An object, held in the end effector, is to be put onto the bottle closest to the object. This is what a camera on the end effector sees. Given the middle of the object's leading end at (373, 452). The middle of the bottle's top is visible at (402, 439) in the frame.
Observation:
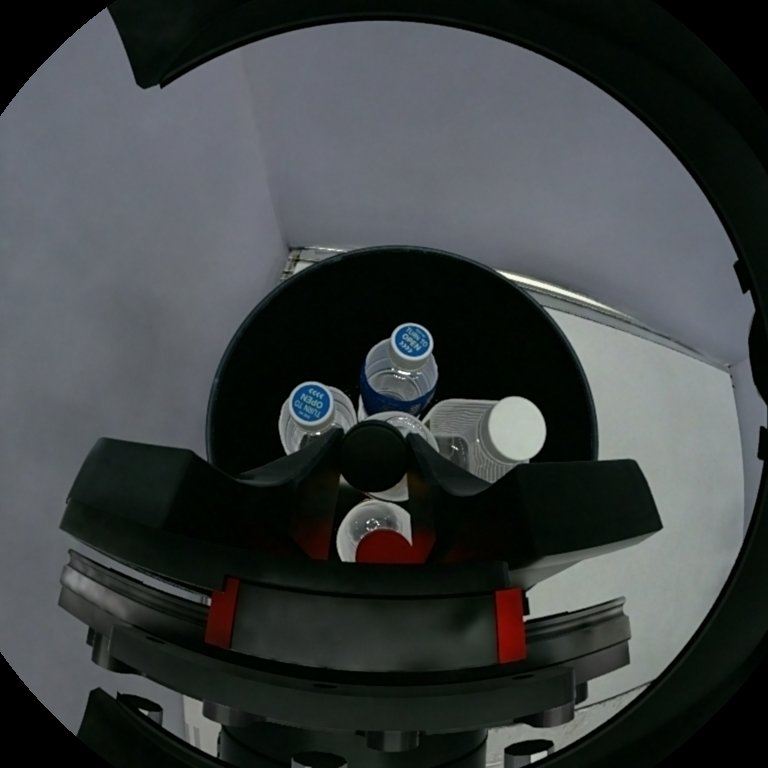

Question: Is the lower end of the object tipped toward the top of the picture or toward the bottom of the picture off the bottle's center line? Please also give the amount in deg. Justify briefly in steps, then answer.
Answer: Lower end at (373, 452)
10 mm back along its center line: (372, 459)
If it were straight, that would be at (374, 449)
The difference has a component of 9.2 px toward the bottom of the picture
At about 2.41 px/mm, that's 9.2 / 2.41 = 3.8 mm
Its top leans asin(3.8 / 10) = 22° that way, so its lower end points toward the top of the picture
Answer: up, 22 degrees
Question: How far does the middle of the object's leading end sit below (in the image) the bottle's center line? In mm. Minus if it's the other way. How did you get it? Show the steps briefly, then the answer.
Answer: Lower end at (373, 452), bottle at (402, 439)
Gap along the axis ≈ 20.9 mm
Pushed straight on, it lands at (372, 458)
Its miss has a component of 19.6 px toward the bottom of the picture
Scale that way ≈ 1.94 px/mm
Offset = 19.6 / 1.94 = 10.1 mm
Answer: 10.1
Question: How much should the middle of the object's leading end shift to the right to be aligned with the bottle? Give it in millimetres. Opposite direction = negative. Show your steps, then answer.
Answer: Lower end at (373, 452), bottle at (402, 439)
Gap along the axis ≈ 20.9 mm
Pushed straight on, it lands at (372, 458)
Its miss has a component of 30.3 px to the left
Scale that way ≈ 1.98 px/mm
Offset = 30.3 / 1.98 = 15.3 mm
Answer: 15.3
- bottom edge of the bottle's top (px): (403, 463)
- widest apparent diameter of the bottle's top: 48 px
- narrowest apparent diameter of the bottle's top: 47 px
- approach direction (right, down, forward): [-0.06, 0.35, 0.94]
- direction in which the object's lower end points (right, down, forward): [0.00, -0.04, 1.00]
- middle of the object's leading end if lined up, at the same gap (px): (408, 430)
